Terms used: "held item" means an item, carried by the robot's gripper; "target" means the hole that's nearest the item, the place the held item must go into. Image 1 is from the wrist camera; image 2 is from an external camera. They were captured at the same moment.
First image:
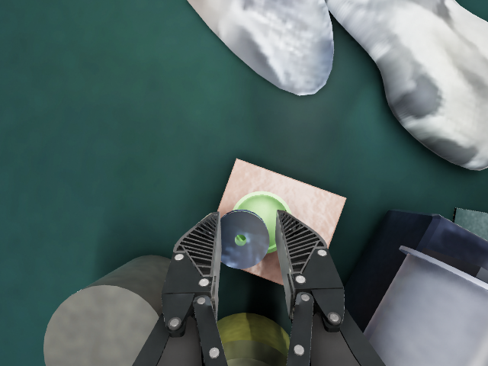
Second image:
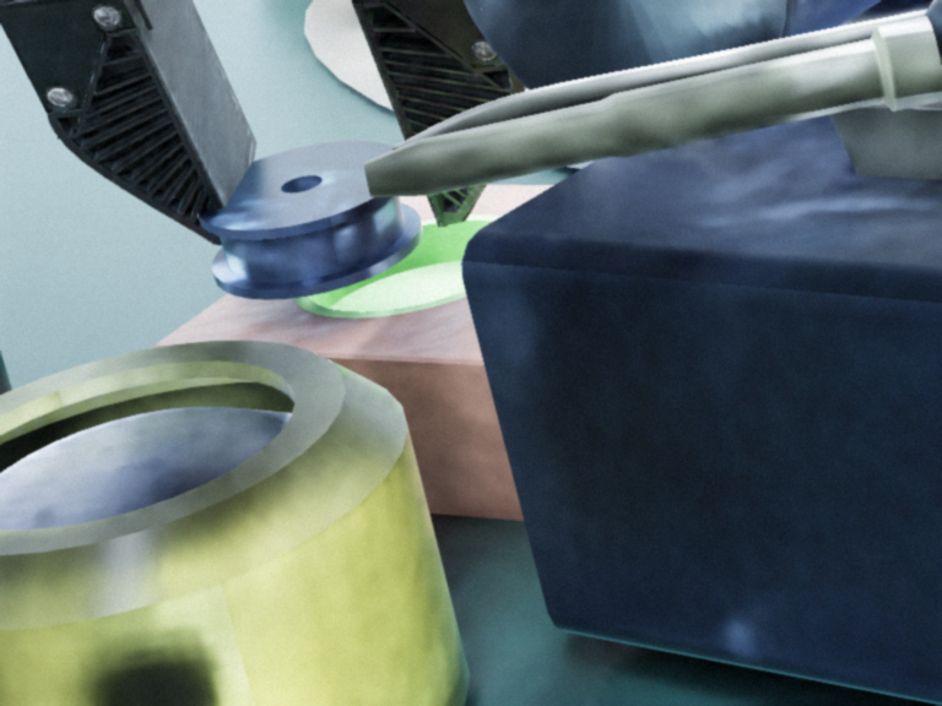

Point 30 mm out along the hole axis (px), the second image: [381, 119]
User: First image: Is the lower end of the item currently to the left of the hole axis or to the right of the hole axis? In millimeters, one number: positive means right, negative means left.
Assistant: -15.4
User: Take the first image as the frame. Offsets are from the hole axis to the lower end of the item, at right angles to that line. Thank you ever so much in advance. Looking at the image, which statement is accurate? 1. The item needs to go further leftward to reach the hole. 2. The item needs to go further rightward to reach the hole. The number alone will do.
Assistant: 2
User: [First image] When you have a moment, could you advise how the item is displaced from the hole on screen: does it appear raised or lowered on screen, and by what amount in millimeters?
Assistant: Lowered, 9.1 mm
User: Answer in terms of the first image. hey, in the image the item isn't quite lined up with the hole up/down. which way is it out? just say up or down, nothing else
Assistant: down
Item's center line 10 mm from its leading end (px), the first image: [240, 238]
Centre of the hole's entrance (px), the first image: [261, 222]
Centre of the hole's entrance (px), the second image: [416, 264]
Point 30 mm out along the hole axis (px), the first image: [262, 227]
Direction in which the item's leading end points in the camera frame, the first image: [0.02, -0.02, 1.00]
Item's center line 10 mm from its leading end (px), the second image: [306, 204]
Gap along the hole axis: 8.4 mm
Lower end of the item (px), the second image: [318, 252]
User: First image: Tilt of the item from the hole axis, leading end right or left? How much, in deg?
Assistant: Left, 1.0°
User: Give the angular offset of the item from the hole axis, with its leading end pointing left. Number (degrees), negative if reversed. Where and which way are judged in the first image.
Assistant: 1.0
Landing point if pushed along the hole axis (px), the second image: [329, 293]
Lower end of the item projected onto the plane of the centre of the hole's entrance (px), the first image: [241, 234]
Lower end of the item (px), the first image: [241, 236]
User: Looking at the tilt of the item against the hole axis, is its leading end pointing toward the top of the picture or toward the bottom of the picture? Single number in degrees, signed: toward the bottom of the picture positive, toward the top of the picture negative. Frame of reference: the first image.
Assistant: -2.1
